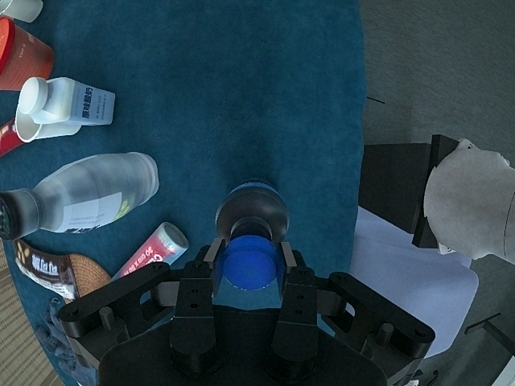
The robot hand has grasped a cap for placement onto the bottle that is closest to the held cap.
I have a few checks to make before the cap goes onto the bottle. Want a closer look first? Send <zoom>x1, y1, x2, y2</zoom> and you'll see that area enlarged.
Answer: <zoom>210, 220, 310, 320</zoom>
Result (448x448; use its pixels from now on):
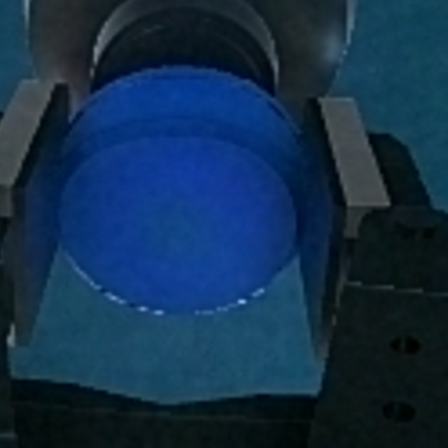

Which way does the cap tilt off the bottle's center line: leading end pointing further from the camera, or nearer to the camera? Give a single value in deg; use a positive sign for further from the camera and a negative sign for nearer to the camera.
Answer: -7.3

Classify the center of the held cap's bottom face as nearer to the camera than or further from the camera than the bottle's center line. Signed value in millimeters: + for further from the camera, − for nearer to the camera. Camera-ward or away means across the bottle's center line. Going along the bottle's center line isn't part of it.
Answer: 6.8

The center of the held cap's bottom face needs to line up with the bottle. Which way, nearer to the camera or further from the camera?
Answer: Nearer
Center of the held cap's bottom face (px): (182, 166)
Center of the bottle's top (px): (183, 101)
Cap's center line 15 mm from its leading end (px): (179, 227)
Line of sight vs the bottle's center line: 21.4 degrees
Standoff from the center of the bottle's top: 7.9 mm
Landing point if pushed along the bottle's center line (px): (183, 144)
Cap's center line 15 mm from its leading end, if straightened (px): (180, 214)
